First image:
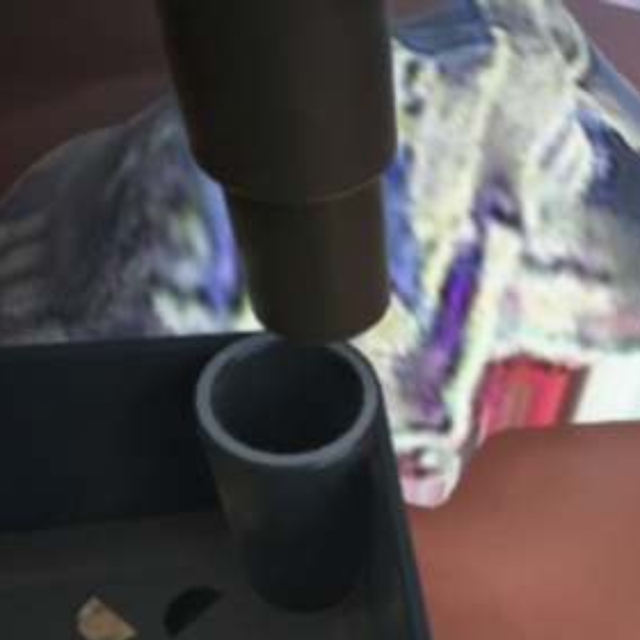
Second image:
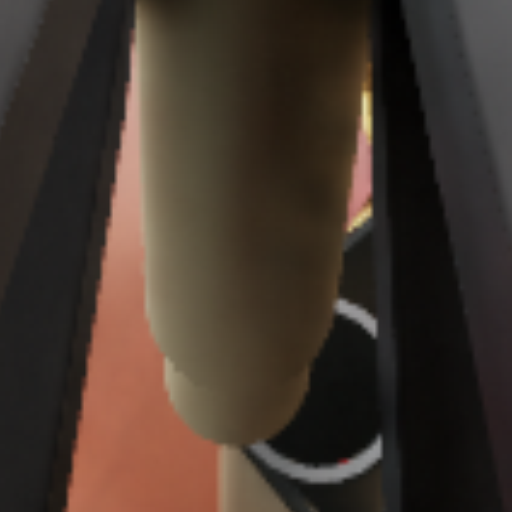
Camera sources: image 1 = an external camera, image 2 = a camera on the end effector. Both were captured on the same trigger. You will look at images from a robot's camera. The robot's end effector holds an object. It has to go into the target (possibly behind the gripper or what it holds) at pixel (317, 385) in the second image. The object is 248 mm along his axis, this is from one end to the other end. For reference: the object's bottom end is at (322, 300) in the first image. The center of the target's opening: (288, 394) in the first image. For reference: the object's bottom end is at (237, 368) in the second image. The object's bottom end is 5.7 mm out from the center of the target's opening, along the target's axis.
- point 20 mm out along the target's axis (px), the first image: (270, 239)
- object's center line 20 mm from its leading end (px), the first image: (291, 112)
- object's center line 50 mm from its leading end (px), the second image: (250, 106)
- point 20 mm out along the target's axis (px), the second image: (332, 273)
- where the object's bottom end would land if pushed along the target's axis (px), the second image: (234, 398)
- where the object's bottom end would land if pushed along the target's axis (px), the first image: (324, 340)
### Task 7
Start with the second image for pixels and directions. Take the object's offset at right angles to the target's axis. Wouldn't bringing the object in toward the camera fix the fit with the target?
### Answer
No
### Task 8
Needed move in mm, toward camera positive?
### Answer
-2 mm
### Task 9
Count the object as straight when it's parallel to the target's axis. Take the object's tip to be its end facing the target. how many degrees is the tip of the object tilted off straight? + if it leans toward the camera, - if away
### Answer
-6°
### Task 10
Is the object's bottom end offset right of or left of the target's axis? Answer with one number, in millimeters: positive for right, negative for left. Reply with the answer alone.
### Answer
-8
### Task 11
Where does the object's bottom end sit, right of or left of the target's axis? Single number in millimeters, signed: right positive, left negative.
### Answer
-8
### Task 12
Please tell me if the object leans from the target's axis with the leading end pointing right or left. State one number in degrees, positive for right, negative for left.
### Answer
0
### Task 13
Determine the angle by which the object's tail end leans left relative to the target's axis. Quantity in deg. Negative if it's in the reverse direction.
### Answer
0
